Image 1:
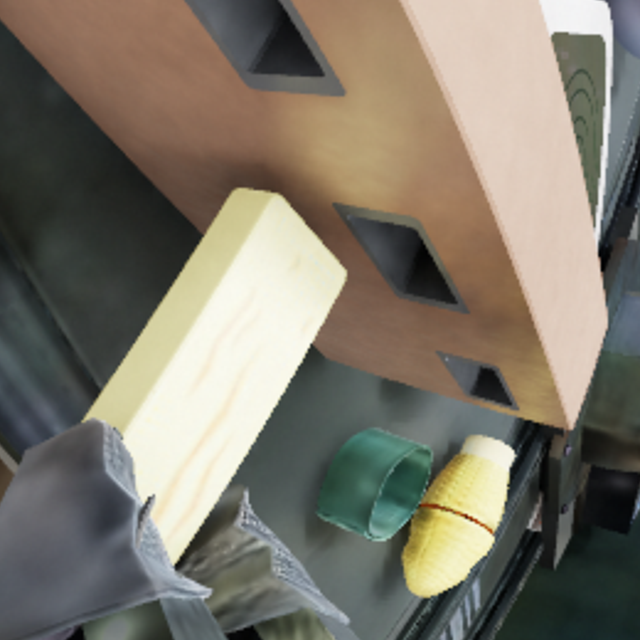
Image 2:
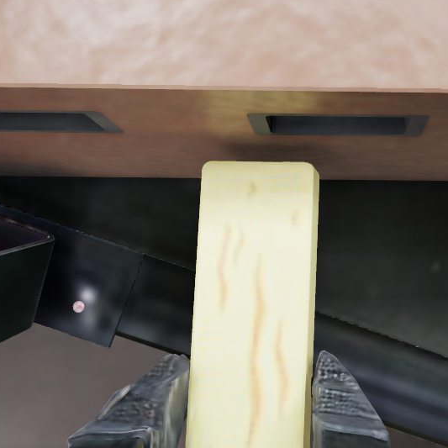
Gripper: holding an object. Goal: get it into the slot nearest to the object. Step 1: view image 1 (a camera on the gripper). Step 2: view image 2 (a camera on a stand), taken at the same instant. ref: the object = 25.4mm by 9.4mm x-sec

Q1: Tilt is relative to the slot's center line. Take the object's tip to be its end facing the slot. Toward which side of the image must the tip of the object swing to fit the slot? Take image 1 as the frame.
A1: Left
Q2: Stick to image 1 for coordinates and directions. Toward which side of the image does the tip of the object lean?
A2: Right
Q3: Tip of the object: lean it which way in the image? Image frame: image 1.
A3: Left
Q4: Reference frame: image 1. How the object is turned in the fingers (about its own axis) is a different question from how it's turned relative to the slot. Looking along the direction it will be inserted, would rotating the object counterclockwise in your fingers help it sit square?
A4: No
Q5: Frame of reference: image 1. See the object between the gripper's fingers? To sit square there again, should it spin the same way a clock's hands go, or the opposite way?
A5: It should spin the same way as a clock's hands, by 8°.
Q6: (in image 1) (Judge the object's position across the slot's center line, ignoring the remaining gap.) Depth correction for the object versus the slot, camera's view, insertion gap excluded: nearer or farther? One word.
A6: farther
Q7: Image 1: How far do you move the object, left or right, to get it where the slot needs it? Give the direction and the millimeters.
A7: 19.8 mm right
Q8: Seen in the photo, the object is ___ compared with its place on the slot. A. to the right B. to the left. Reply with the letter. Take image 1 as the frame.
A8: B
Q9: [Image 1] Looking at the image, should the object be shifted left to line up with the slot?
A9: No
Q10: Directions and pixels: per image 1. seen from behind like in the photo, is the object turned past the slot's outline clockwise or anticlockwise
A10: anticlockwise
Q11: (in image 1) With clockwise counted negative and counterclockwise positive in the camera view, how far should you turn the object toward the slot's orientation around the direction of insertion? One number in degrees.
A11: -6°
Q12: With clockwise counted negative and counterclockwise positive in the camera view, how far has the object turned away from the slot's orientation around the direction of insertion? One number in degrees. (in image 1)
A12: +6°
